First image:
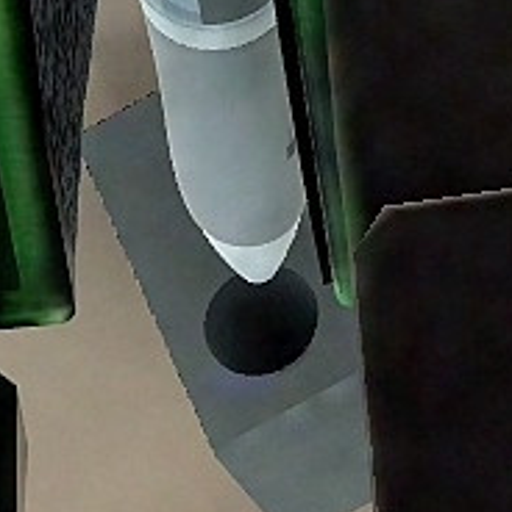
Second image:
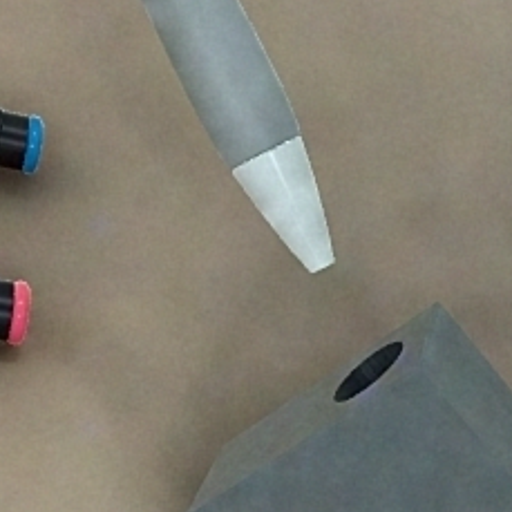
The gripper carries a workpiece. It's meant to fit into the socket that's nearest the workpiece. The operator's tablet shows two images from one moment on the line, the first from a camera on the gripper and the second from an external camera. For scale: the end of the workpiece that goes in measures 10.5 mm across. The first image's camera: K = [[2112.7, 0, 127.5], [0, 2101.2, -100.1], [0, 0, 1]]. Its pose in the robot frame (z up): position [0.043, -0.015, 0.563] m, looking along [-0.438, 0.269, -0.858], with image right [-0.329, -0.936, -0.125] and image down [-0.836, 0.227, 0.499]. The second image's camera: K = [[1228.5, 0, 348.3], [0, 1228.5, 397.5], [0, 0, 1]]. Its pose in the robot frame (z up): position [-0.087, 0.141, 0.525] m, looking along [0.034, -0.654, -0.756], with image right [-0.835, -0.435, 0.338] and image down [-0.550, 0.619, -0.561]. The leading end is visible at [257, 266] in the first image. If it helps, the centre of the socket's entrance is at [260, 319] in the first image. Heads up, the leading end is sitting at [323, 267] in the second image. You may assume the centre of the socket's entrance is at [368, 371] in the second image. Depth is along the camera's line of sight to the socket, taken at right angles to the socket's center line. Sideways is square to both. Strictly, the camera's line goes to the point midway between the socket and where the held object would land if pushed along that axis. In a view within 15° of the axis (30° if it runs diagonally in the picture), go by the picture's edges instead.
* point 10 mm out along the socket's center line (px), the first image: [227, 273]
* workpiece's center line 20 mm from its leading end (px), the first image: [243, 170]
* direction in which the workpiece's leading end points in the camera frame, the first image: [0.11, 0.54, 0.84]
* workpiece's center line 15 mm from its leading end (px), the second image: [268, 158]
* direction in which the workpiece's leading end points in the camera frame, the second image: [0.45, 0.88, 0.16]
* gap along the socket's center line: 14 mm
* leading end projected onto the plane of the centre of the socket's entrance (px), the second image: [391, 348]
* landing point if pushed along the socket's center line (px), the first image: [302, 330]
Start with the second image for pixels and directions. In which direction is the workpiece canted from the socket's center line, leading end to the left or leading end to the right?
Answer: left
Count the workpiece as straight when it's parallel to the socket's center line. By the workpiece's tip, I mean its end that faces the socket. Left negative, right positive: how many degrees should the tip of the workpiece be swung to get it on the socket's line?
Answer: 13.6°
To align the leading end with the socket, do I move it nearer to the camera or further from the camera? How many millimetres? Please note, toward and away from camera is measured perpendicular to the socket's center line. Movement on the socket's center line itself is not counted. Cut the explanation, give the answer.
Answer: 1 mm nearer
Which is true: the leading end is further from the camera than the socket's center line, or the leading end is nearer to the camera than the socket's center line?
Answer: further
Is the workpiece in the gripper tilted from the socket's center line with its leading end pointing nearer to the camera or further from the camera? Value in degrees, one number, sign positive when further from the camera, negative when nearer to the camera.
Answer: -6.5
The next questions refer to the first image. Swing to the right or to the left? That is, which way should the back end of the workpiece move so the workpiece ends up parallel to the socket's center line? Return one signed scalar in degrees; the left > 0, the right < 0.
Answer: 9.9
